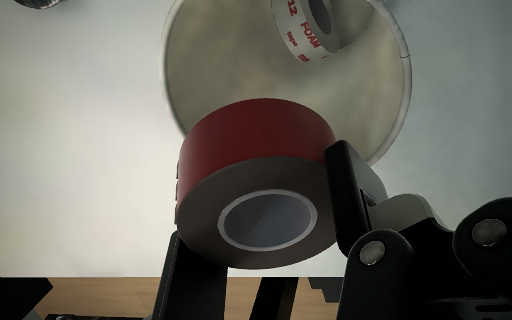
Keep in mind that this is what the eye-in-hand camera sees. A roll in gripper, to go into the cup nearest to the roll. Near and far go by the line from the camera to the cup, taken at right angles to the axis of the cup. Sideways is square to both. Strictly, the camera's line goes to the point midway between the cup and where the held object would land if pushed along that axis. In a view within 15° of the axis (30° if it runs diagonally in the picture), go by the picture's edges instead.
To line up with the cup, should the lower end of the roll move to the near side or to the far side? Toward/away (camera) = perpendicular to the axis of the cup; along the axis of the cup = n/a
Near side

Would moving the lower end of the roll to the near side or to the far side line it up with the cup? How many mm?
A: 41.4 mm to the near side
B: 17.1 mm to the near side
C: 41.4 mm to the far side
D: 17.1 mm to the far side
B

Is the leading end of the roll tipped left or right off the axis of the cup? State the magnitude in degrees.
Left, 23°

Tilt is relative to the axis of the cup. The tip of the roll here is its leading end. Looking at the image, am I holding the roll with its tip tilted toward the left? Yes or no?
Yes
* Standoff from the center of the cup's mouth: 17.7 mm

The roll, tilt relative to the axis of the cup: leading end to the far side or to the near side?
Near side

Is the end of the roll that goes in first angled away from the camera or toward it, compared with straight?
toward
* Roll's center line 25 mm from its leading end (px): [266, 221]
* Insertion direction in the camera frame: [0.25, -0.55, 0.80]
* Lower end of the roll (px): [257, 161]
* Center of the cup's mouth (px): [275, 91]
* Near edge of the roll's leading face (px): [290, 99]
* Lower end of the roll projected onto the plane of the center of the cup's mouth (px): [269, 135]
